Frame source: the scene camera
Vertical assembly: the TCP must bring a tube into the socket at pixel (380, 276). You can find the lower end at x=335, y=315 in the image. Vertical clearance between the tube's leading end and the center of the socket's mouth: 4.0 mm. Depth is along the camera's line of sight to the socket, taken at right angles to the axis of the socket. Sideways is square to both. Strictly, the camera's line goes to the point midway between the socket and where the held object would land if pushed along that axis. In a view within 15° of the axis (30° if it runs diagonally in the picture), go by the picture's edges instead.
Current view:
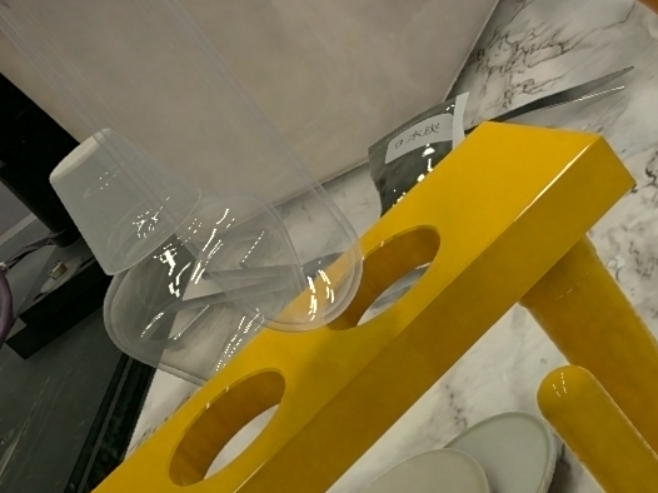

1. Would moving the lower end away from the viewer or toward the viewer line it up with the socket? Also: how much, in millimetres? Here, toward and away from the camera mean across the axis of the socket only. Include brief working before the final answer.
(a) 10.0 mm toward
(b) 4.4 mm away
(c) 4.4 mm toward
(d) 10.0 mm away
Lower end at x=335, y=315, socket at x=380, y=276
Gap along the axis ≈ 4.0 mm
Pushed straight in, it lands at x=353, y=335
Its miss has a component of 26.1 px toward the viewer
Scale that way ≈ 2.6 px/mm
Offset = 26.1 / 2.6 = 10.0 mm
Answer: d
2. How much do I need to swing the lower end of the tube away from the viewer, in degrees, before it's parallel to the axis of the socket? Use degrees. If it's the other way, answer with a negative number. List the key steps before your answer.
If it were straight, the tube would be seen about 68° from end-on
It's seen about 76° from end-on
Its top leans 76 - 68 = 8° away from the viewer, so its lower end points toward the viewer
Answer: 8
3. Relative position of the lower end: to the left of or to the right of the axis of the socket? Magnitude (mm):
Left, 8.7 mm
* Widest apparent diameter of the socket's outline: 145 px
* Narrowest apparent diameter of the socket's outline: 54 px
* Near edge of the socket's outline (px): x=400, y=297
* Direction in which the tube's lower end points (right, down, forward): [0.57, 0.75, 0.33]
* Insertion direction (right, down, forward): [0.57, 0.68, 0.46]
